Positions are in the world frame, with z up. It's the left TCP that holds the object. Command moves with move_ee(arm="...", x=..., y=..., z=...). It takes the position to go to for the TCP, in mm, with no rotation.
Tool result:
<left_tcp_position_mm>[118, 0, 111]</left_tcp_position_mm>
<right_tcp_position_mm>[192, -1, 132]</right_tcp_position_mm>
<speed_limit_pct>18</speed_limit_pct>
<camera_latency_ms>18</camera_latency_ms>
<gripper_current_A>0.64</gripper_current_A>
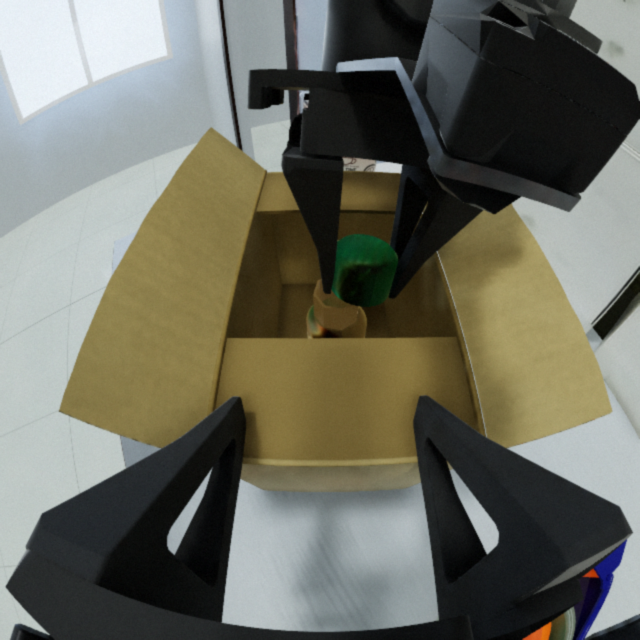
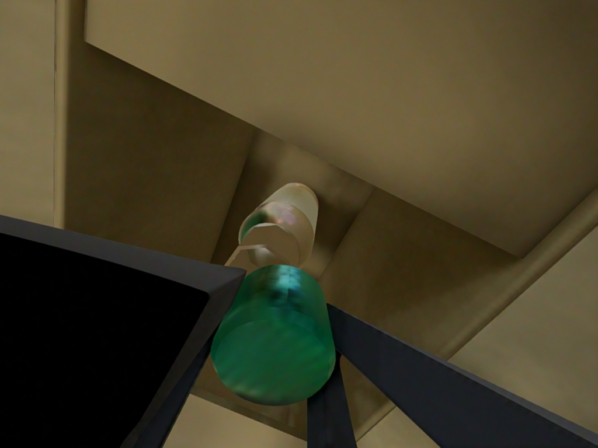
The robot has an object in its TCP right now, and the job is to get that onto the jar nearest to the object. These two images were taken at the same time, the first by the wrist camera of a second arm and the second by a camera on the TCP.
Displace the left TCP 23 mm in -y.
move_ee(arm="left", x=118, y=-23, z=111)

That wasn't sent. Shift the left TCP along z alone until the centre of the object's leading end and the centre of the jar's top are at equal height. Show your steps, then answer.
Now at [118, 0, 111]
Move by [0, 0, -7]
x: 118 + 0 = 118
y: 0 + 0 = 0
z: 111 - 7 = 104
Answer: move_ee(arm="left", x=118, y=0, z=104)

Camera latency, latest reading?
18 ms
